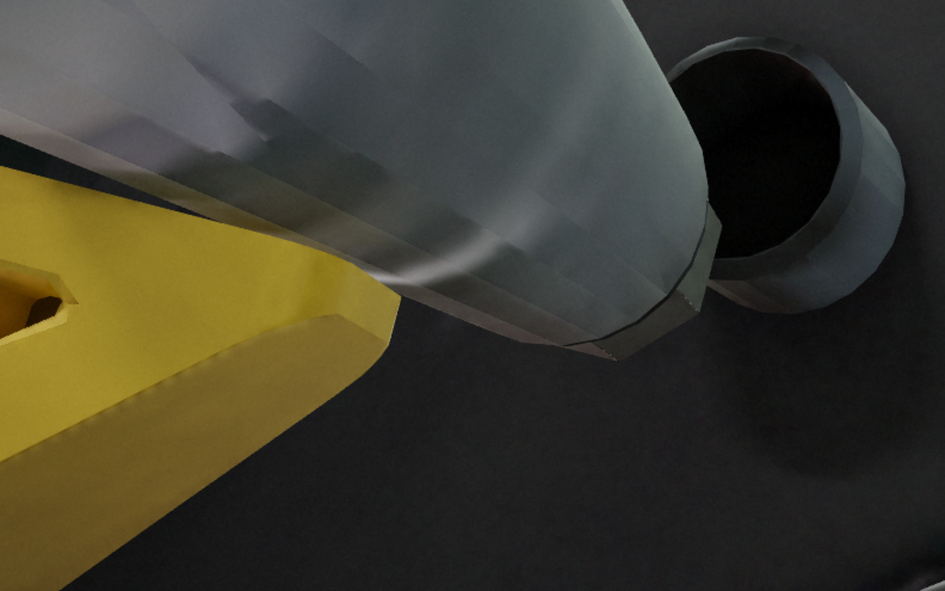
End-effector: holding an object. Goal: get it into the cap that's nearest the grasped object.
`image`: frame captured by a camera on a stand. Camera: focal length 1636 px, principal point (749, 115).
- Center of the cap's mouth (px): (735, 151)
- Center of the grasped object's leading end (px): (606, 244)
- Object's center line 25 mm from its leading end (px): (541, 177)
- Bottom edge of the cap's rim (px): (735, 259)
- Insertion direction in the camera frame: [0.34, 0.31, 0.89]
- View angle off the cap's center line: 27 degrees
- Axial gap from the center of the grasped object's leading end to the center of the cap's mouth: 19 mm
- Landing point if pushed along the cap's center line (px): (687, 291)
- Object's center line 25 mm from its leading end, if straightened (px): (467, 164)
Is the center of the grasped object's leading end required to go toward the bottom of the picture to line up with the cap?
No
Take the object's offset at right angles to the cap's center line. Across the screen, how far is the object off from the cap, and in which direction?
5 mm to the left
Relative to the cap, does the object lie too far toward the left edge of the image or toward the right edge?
It lies too far toward the left edge.
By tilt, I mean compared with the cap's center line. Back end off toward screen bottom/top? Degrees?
Toward screen bottom, 3°
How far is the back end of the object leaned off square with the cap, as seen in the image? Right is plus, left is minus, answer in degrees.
13°
